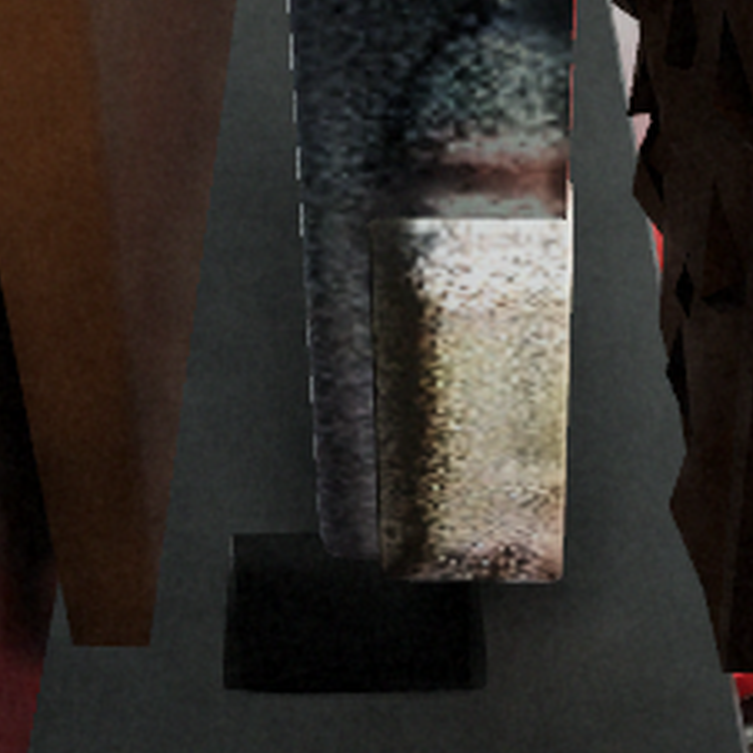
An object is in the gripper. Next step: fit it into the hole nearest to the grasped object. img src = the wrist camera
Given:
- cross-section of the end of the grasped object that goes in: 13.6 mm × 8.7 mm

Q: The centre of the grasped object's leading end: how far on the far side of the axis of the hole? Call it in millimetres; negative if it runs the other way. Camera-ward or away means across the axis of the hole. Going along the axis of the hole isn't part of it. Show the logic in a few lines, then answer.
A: Leading end at [444, 521], hole at [354, 609]
Gap along the axis ≈ 0.6 mm
Pushed straight in, it lands at [444, 528]
Its miss has a component of 79.6 px to the far side
Scale that way ≈ 16.41 px/mm
Offset = 79.6 / 16.41 = 4.9 mm
=> 4.9

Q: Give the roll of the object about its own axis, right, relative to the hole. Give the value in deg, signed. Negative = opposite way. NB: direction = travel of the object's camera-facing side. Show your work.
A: Across its leading end, its midline runs from [330, 519] to [558, 522]
Matched to the hole, that would run from [330, 523] to [558, 518]
So it's rolled about 2° left
=> -2

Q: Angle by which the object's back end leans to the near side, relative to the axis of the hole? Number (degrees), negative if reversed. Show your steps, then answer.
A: If it were straight, the object would be seen about 35° from end-on
It's seen about 36° from end-on
Its back end leans 36 - 35 = 1° to the far side, so its leading end points to the near side
=> -1

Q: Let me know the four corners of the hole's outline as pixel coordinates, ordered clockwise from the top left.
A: [229, 534], [477, 528], [489, 690], [221, 695]

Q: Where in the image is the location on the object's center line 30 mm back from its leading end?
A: [439, 136]

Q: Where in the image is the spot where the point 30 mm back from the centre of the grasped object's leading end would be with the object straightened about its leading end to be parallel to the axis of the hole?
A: [440, 139]

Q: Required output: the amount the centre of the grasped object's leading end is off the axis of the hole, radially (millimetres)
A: 7.2 mm
